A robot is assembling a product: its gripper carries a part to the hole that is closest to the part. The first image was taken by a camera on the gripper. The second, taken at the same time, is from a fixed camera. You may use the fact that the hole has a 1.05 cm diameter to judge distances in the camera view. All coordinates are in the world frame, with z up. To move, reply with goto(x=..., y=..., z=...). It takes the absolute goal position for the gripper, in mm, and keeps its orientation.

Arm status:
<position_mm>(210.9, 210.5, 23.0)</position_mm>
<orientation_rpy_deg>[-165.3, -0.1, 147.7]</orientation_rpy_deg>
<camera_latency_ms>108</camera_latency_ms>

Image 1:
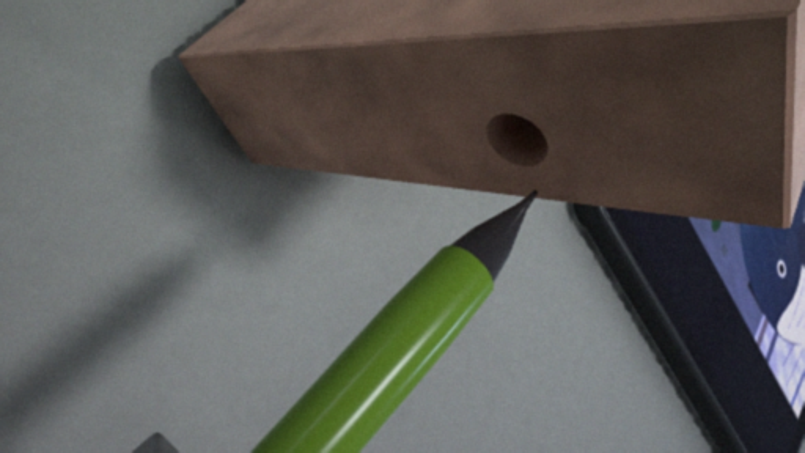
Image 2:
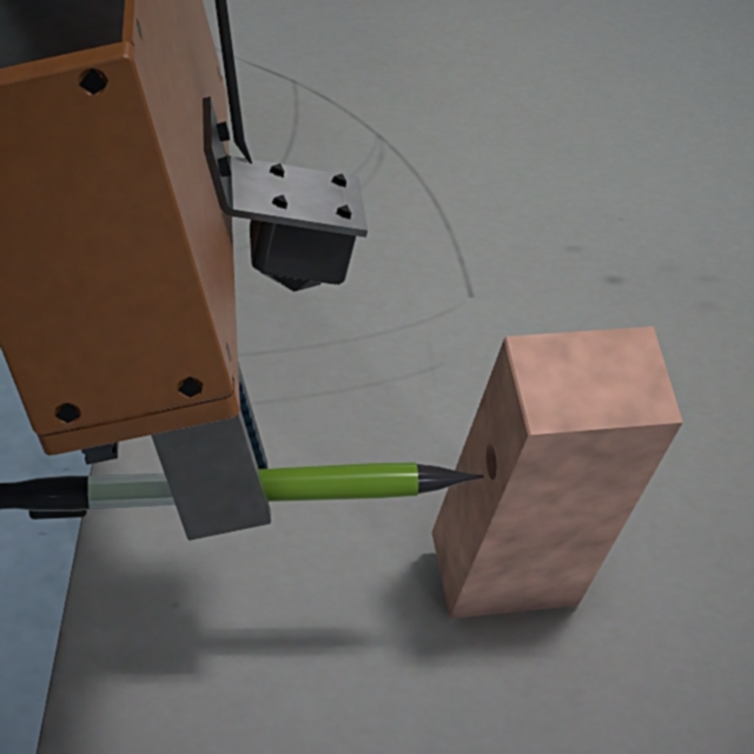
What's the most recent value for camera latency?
108 ms

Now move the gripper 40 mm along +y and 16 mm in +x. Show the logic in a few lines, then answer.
Now at (210.9, 210.5, 23.0)
Move by (16.0, 40.0, 0.0)
x: 210.9 + 16.0 = 226.9
y: 210.5 + 40.0 = 250.5
z: 23.0 + 0.0 = 23.0
Answer: goto(x=226.9, y=250.5, z=23.0)
